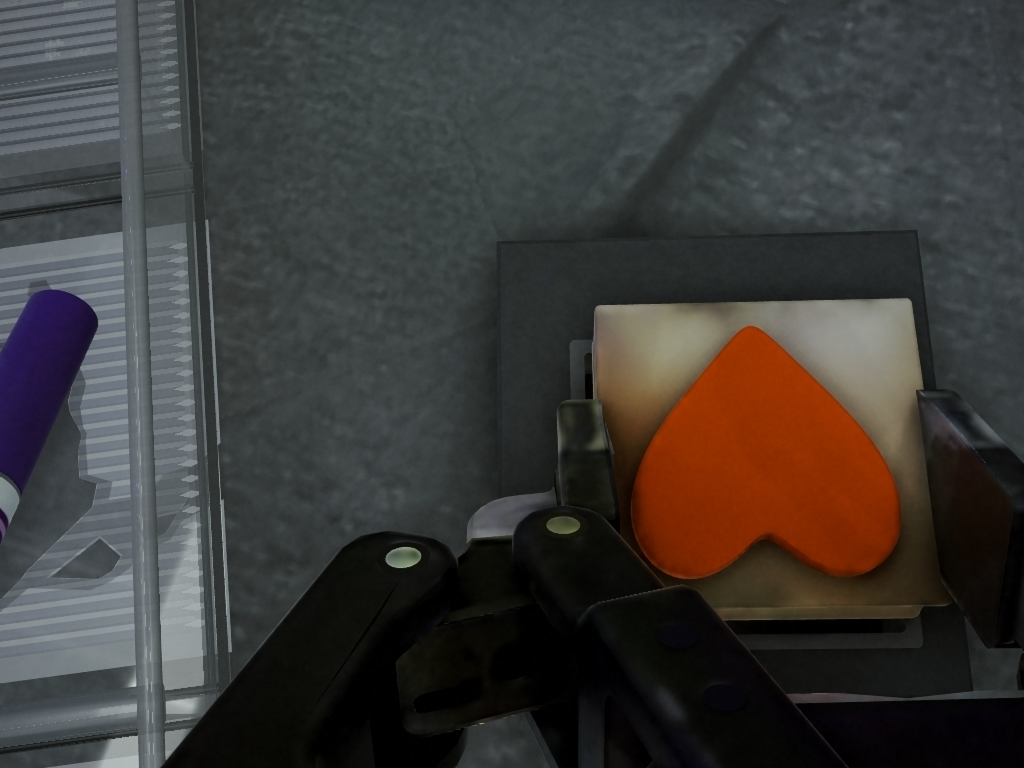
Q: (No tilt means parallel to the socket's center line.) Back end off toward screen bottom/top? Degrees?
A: Toward screen top, 3.1°
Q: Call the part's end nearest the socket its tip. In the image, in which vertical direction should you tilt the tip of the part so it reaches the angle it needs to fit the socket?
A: Up
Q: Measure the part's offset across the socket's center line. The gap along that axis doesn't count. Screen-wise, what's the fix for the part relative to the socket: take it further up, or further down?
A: Take it further down on the screen.
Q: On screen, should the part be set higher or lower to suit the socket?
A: lower
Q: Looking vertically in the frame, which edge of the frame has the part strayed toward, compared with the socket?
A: The top edge
